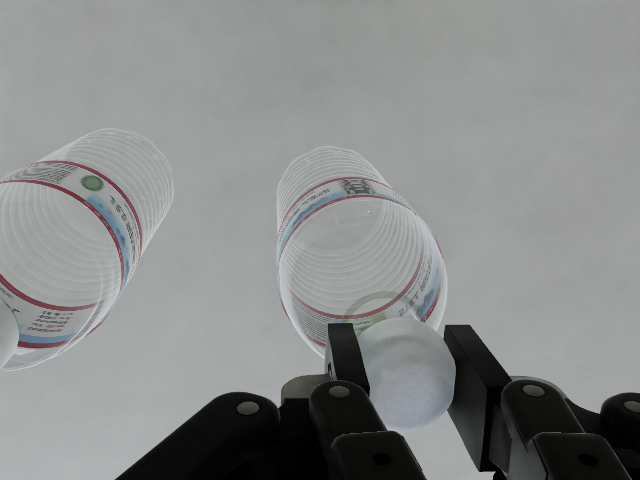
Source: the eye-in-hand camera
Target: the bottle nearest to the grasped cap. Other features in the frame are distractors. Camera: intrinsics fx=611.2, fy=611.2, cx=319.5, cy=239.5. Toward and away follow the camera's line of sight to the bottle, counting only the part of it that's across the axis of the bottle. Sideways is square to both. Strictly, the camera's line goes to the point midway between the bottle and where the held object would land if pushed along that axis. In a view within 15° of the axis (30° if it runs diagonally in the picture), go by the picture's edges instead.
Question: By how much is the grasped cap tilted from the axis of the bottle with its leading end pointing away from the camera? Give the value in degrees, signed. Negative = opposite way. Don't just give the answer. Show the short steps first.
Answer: If it were straight, the grasped cap would be seen about 32° from end-on
It's seen about 27° from end-on
Its back end leans 32 - 27 = 5° toward the camera, so its leading end points away from the camera
Final answer: 5
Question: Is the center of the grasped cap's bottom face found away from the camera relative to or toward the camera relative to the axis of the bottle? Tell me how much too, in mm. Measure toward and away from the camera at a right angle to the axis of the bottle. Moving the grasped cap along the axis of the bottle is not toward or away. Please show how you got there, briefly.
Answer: Leading end at [397, 365], bottle at [389, 349]
Gap along the axis ≈ 13.0 mm
Pushed straight on, it lands at [388, 343]
Its miss has a component of 5.8 px toward the camera
Scale that way ≈ 3.0 px/mm
Offset = 5.8 / 3.0 = 1.9 mm
Final answer: toward, 1.9 mm
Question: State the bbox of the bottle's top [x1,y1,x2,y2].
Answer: [351, 314, 427, 382]
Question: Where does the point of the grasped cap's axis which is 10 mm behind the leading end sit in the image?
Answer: [404, 382]
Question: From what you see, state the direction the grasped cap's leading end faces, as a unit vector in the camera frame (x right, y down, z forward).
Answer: [-0.05, -0.24, 0.97]
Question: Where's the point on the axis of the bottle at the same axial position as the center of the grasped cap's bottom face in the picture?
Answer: [398, 372]
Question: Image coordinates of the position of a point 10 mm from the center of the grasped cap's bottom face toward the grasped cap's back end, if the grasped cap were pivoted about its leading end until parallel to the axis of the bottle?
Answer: [406, 385]
